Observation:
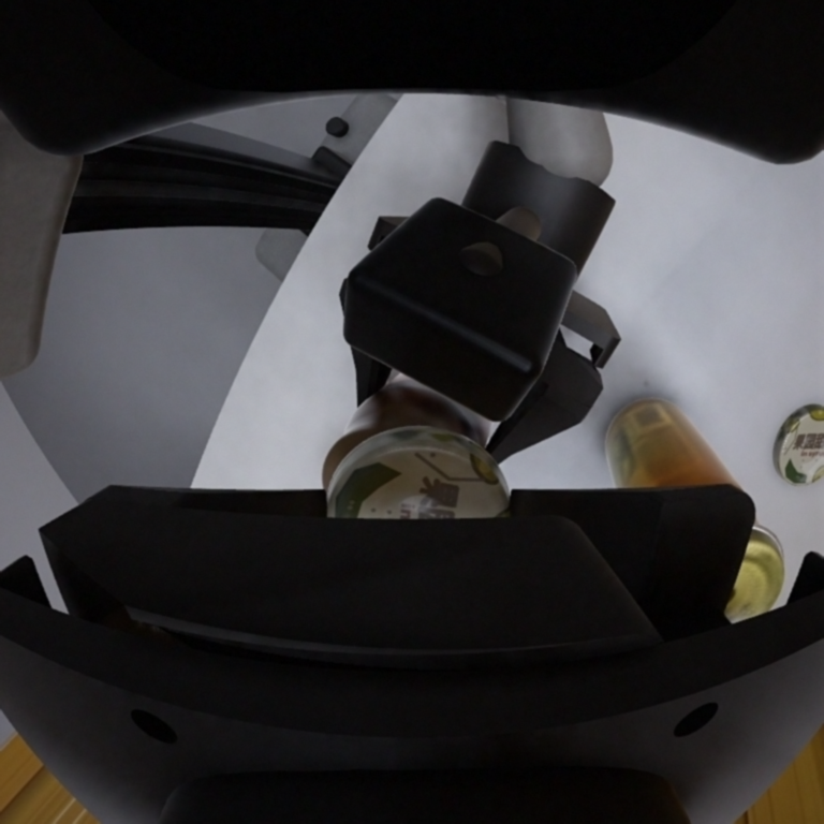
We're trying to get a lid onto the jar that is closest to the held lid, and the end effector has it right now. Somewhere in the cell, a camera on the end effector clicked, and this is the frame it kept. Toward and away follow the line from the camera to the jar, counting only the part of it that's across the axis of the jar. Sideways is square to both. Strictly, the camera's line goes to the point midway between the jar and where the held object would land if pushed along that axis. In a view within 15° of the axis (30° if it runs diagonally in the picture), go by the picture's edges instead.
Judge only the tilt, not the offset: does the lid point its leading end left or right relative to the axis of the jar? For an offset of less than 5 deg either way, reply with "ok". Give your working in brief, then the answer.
Leading end at (418, 511)
10 mm back along its center line: (418, 528)
If it were straight, that would be at (409, 530)
The difference has a component of 7.2 px right
At about 3.34 px/mm, that's 7.2 / 3.34 = 2.2 mm
Its back end leans asin(2.2 / 10) = 13° that way, so its leading end points left
So: left

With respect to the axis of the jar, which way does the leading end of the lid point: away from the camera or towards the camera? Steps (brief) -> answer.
Leading end at (418, 511)
10 mm back along its center line: (418, 528)
If it were straight, that would be at (409, 530)
The difference has a component of 5.0 px towards the camera
At about 2.55 px/mm, that's 5.0 / 2.55 = 2.0 mm
Its back end leans asin(2.0 / 10) = 12° that way, so its leading end points away from the camera
So: away

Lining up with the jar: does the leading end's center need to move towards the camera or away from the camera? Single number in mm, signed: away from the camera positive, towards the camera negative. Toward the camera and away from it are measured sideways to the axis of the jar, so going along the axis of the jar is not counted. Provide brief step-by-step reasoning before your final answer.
Leading end at (418, 511), jar at (379, 498)
Gap along the axis ≈ 18.4 mm
Pushed straight on, it lands at (433, 483)
Its miss has a component of 39.9 px towards the camera
Scale that way ≈ 2.19 px/mm
Offset = 39.9 / 2.19 = 18.2 mm
So: 18.2
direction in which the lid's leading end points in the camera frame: [0.01, -0.29, 0.96]
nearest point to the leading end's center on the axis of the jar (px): (360, 525)
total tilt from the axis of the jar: 17 deg
